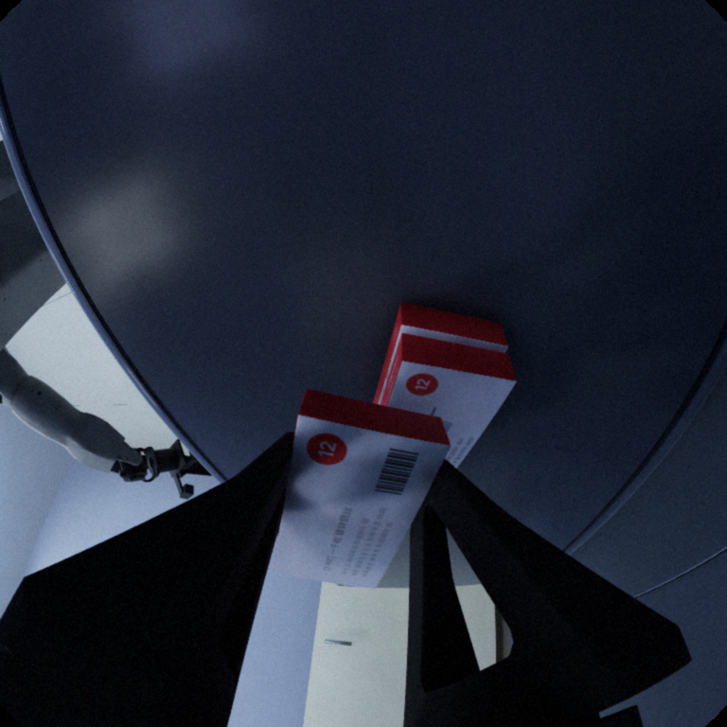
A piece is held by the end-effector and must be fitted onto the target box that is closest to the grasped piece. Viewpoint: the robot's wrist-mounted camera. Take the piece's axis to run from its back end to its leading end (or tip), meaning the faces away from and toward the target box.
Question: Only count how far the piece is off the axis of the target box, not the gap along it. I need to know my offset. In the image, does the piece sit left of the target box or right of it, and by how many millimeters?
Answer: Left of it, 26 mm

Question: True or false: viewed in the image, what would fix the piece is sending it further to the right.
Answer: True

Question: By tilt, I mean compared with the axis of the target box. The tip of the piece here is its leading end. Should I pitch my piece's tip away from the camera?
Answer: No.

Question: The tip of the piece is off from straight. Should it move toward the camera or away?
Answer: toward

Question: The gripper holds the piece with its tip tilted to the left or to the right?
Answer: The tip is tilted to the left.

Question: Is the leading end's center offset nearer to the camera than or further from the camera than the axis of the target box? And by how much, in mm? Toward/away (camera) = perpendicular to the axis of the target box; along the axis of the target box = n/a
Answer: nearer, 3 mm

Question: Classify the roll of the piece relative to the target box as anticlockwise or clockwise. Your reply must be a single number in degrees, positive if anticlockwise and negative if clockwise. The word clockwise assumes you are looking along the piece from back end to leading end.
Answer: -4.1

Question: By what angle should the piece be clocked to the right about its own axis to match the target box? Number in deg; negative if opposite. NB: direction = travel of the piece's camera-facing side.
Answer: -4.1

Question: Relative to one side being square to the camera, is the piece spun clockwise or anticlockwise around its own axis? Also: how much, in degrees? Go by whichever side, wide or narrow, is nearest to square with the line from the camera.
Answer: clockwise, 10.1 degrees

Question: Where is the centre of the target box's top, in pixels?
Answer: (428, 438)

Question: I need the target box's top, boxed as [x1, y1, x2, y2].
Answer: [362, 360, 519, 485]

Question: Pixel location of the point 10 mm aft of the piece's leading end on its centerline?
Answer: (345, 518)

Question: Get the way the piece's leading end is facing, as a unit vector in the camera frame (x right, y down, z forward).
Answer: [0.00, -0.39, 0.92]

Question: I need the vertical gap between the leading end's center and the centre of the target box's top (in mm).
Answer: 24 mm

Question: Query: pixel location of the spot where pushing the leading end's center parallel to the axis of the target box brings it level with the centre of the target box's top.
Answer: (354, 431)
